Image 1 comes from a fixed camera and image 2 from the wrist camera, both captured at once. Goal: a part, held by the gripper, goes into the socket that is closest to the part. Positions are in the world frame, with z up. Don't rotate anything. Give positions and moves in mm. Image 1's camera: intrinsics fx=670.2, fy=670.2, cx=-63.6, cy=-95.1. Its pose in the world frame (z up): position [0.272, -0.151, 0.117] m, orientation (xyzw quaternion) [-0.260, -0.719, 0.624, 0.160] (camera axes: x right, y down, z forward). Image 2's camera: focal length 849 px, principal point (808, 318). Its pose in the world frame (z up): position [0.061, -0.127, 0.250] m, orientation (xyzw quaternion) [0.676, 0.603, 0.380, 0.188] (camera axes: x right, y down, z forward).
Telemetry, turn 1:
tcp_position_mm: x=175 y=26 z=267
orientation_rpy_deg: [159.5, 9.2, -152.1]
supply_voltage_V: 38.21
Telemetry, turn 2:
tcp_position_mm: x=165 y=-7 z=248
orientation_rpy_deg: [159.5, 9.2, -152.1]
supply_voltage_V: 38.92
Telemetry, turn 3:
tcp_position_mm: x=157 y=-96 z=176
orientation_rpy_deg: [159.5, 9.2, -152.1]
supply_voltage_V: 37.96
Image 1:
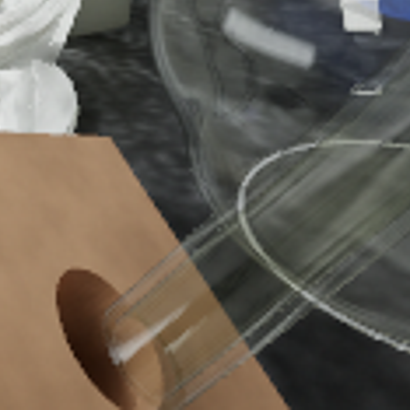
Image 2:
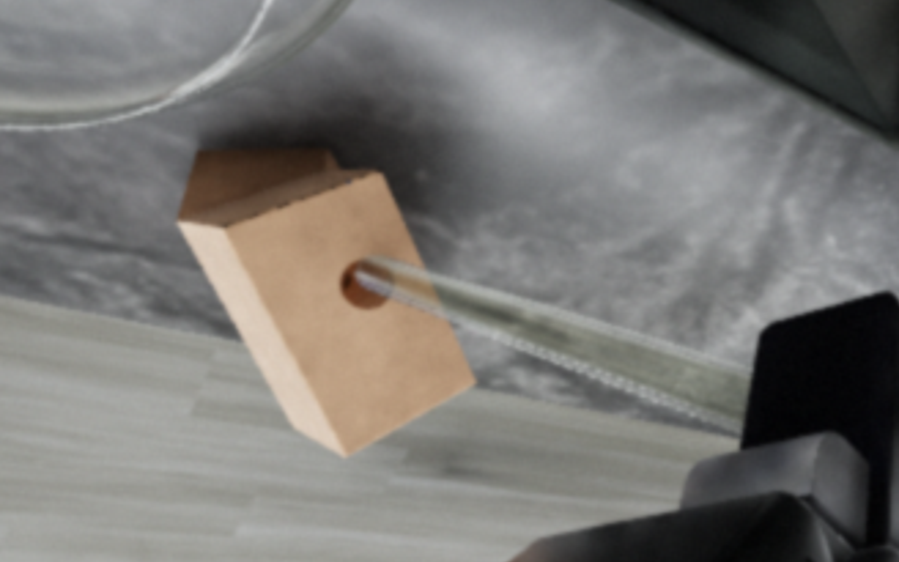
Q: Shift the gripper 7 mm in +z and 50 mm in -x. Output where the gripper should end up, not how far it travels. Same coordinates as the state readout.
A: x=107 y=-96 z=183
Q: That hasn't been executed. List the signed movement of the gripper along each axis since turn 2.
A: x=-8 y=-89 z=-72
